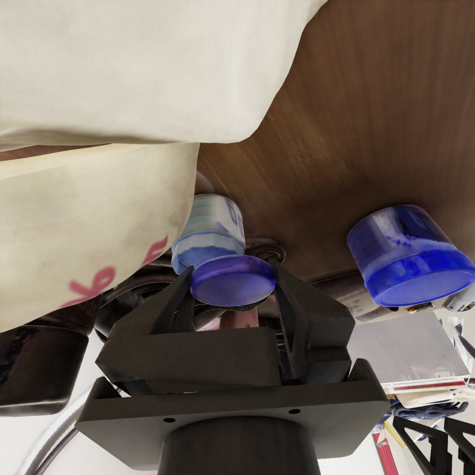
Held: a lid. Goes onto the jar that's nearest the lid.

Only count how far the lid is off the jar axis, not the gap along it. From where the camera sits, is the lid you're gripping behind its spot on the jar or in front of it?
Behind
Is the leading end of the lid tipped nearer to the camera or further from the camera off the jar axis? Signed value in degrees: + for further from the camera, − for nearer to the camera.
0
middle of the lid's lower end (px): (233, 275)
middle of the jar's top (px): (208, 266)
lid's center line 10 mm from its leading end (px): (233, 287)
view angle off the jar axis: 60°
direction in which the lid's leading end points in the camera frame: [-0.06, -0.78, 0.62]
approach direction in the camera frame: [-0.06, -0.79, 0.61]
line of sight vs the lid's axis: 62°
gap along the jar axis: 6 mm
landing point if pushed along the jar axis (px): (232, 267)
